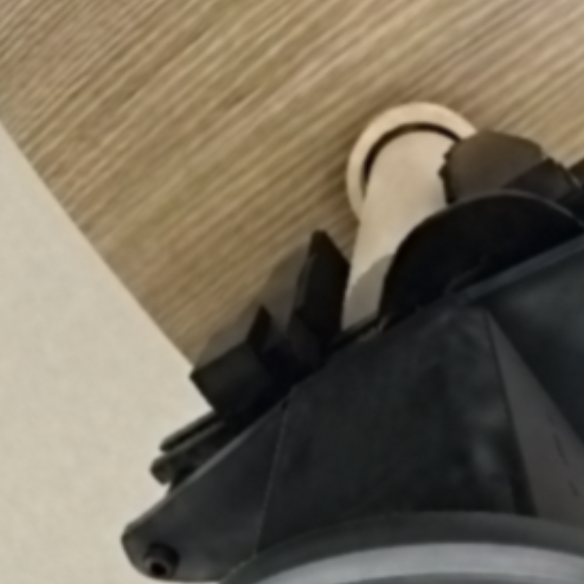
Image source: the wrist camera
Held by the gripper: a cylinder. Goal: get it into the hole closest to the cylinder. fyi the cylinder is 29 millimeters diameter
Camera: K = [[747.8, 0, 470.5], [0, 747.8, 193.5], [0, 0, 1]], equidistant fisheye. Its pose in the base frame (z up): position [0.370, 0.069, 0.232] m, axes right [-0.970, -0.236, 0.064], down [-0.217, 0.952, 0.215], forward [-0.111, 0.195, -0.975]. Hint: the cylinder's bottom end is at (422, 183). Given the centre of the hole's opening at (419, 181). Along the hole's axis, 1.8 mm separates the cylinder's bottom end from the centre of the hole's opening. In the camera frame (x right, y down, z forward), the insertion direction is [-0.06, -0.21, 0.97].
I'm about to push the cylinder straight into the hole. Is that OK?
No. Tilt the cylinder's tail end 3° up in the image, pivoting on its leading end. Then slide it straight in.
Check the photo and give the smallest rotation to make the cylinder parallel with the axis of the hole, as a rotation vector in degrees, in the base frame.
[3, 2, 0]
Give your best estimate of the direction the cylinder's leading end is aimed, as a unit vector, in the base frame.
[0.03, -0.05, -1.00]
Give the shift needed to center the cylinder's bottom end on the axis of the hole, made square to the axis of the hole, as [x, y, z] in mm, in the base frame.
[0.7, 0.0, 0.0]
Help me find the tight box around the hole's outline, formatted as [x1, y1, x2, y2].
[360, 122, 478, 238]
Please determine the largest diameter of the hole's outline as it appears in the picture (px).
118 px
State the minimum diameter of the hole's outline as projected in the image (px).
115 px
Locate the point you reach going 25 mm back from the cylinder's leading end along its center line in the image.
(423, 209)
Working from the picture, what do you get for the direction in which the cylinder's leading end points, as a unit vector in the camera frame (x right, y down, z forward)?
[-0.08, -0.27, 0.96]
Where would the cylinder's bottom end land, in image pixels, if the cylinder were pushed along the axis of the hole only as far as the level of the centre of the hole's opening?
(422, 181)
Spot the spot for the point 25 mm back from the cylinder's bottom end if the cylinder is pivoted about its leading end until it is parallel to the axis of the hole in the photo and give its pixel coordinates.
(422, 204)
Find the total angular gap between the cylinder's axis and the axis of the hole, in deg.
3°
